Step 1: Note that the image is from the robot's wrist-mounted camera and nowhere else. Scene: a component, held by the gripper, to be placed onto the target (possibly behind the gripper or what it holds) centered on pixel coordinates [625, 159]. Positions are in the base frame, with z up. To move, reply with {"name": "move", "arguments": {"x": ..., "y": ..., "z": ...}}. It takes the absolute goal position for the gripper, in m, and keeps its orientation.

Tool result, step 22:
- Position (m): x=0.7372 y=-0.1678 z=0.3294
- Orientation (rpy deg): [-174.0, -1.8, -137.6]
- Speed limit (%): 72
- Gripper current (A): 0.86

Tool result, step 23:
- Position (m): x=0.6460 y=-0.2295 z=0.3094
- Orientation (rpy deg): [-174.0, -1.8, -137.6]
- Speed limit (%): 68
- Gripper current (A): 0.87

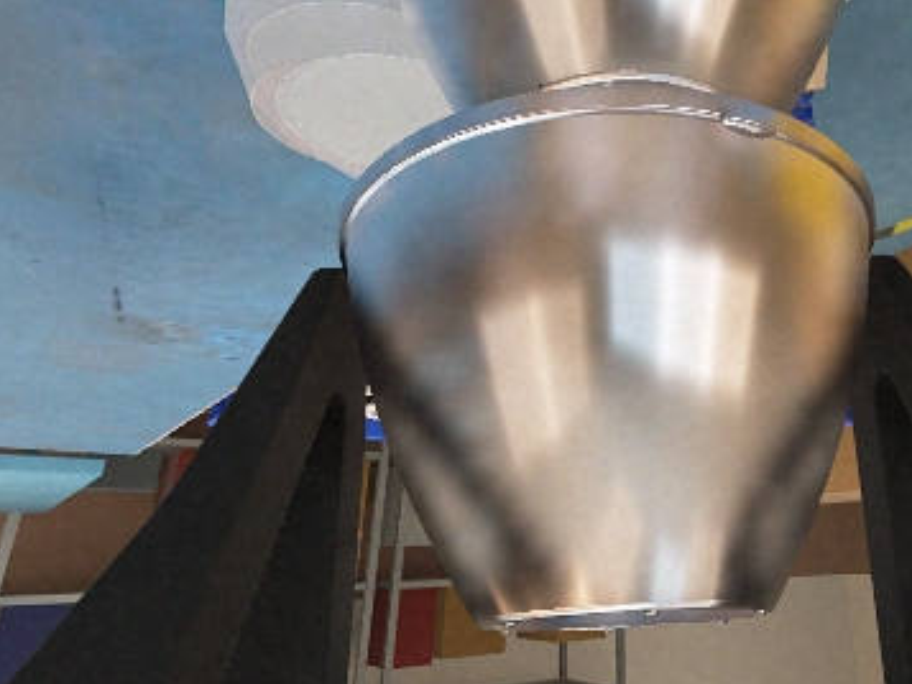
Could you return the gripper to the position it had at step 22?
{"name": "move", "arguments": {"x": 0.7372, "y": -0.1678, "z": 0.3294}}
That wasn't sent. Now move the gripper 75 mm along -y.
{"name": "move", "arguments": {"x": 0.6460, "y": -0.3045, "z": 0.3094}}
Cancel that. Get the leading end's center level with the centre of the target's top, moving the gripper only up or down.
{"name": "move", "arguments": {"x": 0.6460, "y": -0.2295, "z": 0.3048}}
